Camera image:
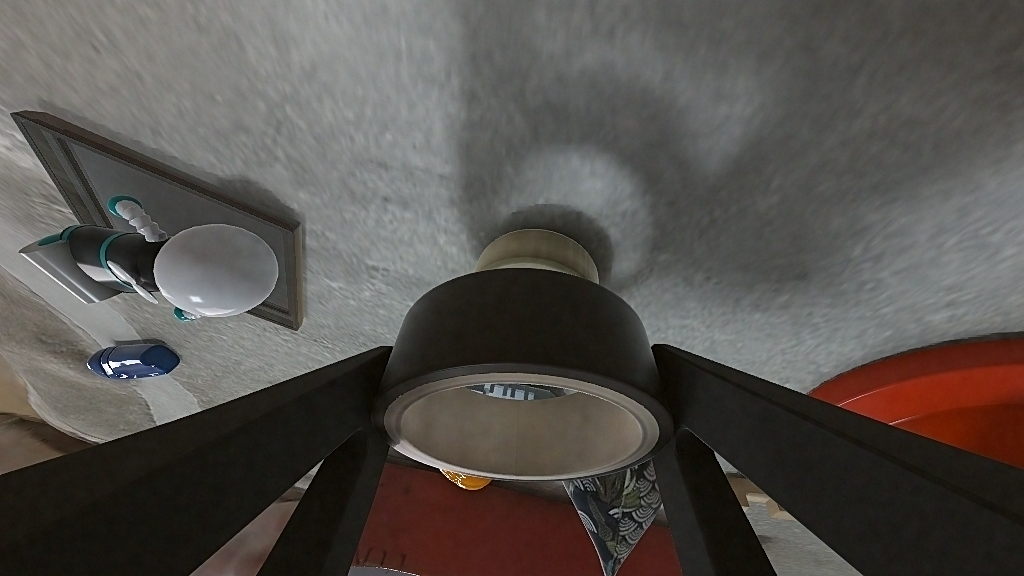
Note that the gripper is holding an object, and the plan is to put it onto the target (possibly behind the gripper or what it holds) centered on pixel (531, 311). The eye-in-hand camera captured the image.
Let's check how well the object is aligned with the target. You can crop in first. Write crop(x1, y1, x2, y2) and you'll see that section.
crop(410, 130, 810, 530)
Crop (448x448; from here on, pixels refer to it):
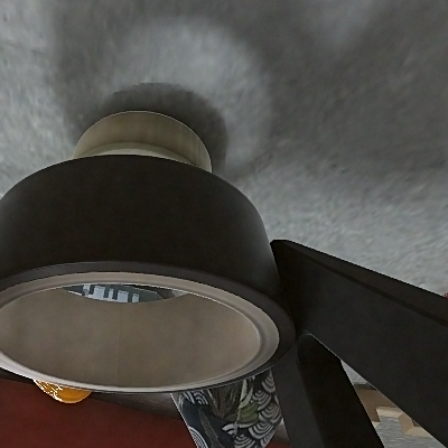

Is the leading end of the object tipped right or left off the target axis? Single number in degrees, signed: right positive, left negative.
-6

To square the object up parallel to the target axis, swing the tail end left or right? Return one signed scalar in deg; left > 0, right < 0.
6

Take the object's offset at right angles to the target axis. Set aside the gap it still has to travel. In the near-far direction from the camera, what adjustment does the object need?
Move it farther from the camera.

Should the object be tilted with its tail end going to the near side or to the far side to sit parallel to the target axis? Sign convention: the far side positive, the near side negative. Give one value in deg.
-1

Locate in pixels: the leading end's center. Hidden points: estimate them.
(125, 252)

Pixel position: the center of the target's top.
(135, 203)

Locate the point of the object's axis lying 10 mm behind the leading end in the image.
(123, 304)

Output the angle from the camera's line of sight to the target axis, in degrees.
47

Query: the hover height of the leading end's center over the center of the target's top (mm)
14.0

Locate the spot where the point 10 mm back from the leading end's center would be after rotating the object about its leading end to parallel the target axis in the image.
(117, 303)

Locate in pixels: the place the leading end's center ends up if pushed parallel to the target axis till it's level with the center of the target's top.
(133, 197)
